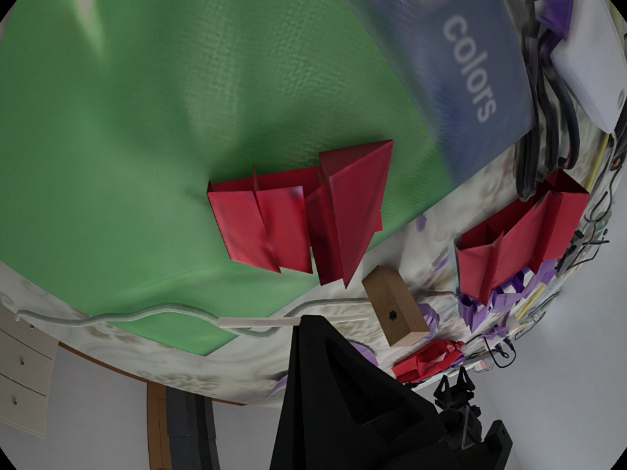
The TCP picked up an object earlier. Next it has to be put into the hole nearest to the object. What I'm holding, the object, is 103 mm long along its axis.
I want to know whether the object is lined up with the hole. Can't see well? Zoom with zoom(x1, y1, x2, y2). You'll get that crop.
zoom(320, 260, 420, 360)
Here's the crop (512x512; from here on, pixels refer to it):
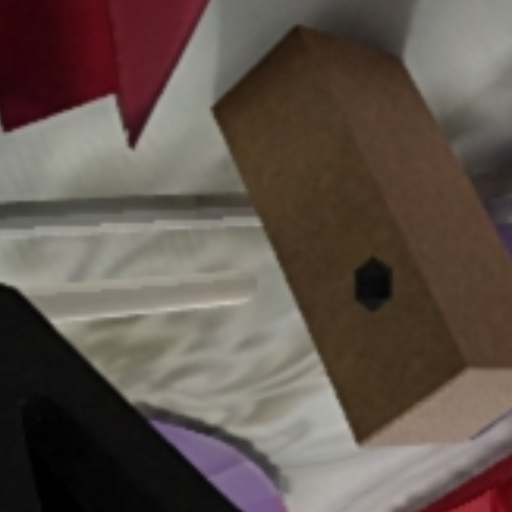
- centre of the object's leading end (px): [247, 285]
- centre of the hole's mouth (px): [373, 284]
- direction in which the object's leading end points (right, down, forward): [0.71, 0.19, 0.68]
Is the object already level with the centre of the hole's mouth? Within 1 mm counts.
no
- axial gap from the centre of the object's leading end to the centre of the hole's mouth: 14.3 mm
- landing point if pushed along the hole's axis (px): [316, 292]
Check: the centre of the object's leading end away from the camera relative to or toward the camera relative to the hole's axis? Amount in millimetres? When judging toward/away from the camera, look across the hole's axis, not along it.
9.5 mm away
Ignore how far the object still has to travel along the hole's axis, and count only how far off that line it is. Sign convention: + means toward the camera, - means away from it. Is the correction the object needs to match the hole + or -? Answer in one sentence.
The correction is +.
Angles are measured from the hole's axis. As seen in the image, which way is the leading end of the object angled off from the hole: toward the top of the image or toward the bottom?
top
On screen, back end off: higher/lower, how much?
Lower, 6°
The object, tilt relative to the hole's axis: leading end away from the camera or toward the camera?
away
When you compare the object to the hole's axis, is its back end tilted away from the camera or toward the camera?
toward
